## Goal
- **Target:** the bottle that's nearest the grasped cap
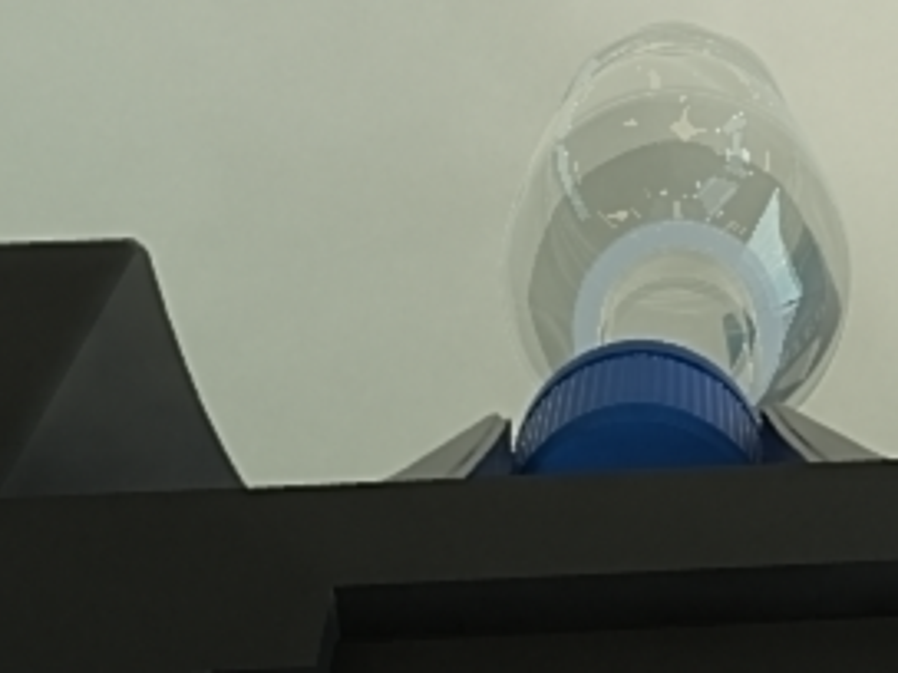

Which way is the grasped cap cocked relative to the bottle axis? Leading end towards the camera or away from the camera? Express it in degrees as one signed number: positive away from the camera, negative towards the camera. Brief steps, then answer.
If it were straight, the grasped cap would be seen about 26° from end-on
It's seen about 30° from end-on
Its back end leans 30 - 26 = 4° away from the camera, so its leading end points towards the camera
Final answer: -4
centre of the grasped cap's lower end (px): (640, 467)
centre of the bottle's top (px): (679, 364)
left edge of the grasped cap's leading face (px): (512, 467)
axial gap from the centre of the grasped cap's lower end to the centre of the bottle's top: 28.0 mm
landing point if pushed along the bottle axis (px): (643, 366)
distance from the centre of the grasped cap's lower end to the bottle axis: 5.0 mm
